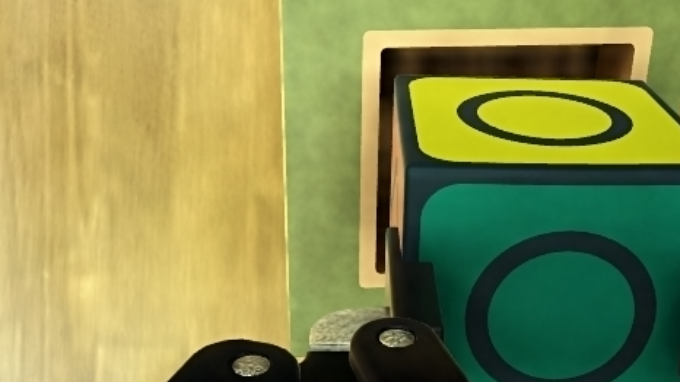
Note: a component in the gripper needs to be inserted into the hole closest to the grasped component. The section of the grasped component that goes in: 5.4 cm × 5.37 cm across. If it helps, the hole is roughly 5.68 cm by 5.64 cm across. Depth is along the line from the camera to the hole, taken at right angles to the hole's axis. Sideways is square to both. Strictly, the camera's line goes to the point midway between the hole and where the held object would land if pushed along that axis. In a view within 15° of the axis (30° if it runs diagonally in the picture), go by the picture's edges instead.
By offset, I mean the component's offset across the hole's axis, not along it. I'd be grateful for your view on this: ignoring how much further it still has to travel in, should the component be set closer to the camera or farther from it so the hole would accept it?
closer
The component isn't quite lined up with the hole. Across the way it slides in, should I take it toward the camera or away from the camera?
toward
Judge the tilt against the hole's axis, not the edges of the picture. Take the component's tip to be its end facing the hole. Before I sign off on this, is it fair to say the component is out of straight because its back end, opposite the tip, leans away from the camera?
No
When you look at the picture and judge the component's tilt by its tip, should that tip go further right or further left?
The tip should go further left.
